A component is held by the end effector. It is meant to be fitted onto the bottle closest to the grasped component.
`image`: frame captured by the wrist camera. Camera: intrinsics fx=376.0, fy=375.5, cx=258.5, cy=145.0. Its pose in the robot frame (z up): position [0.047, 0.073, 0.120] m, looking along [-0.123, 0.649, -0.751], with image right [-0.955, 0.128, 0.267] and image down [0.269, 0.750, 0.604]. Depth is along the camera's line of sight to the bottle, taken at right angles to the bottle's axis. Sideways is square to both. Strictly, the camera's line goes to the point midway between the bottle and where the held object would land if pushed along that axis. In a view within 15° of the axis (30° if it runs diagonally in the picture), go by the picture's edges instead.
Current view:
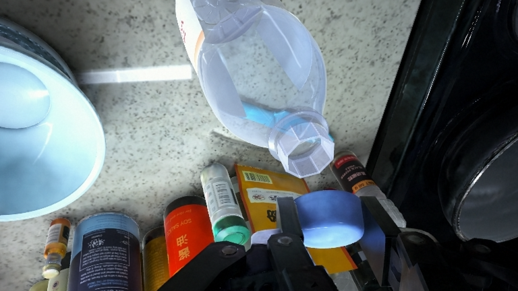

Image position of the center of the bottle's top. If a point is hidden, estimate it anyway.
(309, 157)
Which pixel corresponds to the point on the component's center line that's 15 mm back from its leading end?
(328, 237)
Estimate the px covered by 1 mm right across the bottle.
2.1
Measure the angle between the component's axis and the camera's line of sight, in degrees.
66 deg
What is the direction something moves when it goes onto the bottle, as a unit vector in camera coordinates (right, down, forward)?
[-0.27, -0.60, 0.75]
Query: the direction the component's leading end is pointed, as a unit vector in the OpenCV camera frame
[-0.01, -0.84, 0.55]
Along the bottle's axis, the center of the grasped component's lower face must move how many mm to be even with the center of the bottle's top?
22.6 mm
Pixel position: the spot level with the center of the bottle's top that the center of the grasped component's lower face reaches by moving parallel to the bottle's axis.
(306, 172)
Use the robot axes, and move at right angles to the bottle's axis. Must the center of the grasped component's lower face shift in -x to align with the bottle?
yes
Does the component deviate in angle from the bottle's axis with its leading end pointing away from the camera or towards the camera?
towards
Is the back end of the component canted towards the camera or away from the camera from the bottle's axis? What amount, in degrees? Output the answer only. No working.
away, 11 deg
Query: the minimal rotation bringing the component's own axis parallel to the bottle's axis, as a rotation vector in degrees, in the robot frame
[16, -16, 0]
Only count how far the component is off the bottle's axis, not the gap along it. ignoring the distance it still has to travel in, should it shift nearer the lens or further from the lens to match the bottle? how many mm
nearer the lens, 8.2 mm
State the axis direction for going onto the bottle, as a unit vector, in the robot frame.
[0.00, 0.00, -1.00]
